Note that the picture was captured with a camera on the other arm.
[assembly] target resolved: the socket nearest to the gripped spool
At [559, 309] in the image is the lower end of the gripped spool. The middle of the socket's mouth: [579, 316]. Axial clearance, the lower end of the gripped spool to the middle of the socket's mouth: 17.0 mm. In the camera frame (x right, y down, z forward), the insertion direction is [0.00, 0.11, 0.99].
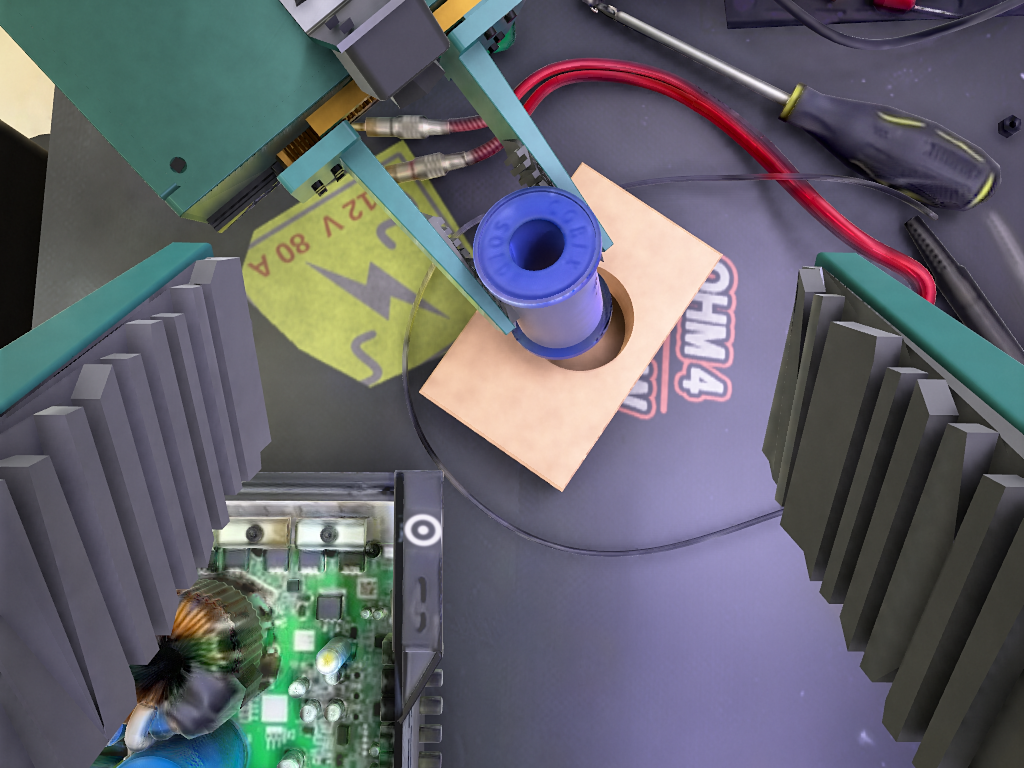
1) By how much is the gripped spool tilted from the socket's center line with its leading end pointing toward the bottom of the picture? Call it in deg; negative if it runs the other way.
+9

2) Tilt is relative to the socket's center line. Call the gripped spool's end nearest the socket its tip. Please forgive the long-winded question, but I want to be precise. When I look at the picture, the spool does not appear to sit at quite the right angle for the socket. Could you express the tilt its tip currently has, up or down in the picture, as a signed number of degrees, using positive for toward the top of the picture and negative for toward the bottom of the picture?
-9°

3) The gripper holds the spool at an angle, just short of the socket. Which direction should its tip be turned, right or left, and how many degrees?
Left, 11 degrees
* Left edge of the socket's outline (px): [524, 316]
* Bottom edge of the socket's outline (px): [579, 371]
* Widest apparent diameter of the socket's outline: 109 px
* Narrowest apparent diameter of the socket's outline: 107 px
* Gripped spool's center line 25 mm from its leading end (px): [550, 282]
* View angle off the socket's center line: 13°
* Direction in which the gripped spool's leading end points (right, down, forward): [0.19, 0.27, 0.94]
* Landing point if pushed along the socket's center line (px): [556, 318]
